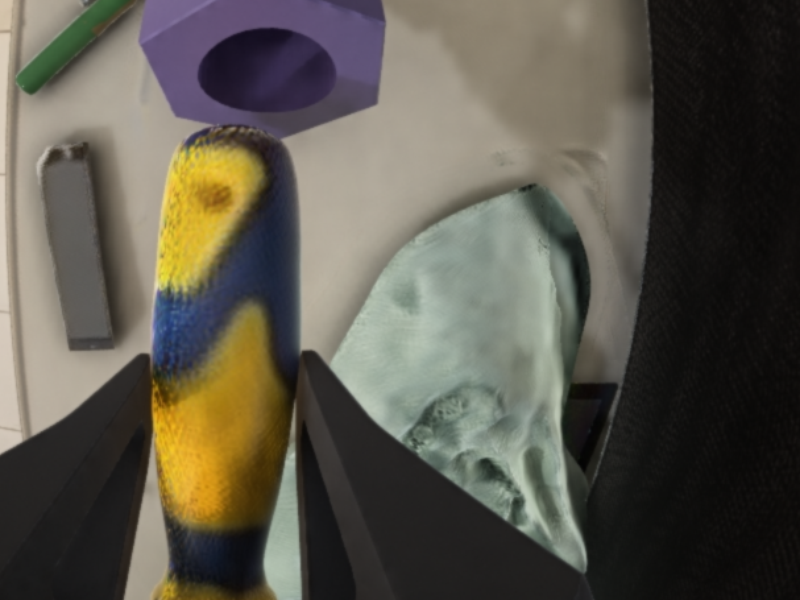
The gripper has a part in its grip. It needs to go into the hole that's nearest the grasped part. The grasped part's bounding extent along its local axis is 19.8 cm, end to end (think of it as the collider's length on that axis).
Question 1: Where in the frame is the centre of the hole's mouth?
(267, 75)
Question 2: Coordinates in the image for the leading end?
(234, 138)
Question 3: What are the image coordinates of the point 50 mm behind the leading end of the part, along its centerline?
(225, 367)
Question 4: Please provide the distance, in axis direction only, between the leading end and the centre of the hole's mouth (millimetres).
15 mm
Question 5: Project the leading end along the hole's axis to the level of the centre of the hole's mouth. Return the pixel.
(235, 84)
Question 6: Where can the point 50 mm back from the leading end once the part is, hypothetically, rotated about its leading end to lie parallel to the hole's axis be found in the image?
(225, 366)
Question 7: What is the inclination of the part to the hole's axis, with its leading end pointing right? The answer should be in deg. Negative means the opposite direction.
0
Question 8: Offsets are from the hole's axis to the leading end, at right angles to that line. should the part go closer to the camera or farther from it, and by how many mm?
closer to the camera, 4 mm
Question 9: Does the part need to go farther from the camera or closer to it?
Closer to the camera, by 4 mm.
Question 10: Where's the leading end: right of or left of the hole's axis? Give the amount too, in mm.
Left, 7 mm
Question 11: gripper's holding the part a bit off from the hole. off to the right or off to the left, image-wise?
to the left
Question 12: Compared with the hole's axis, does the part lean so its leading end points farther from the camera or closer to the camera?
Closer
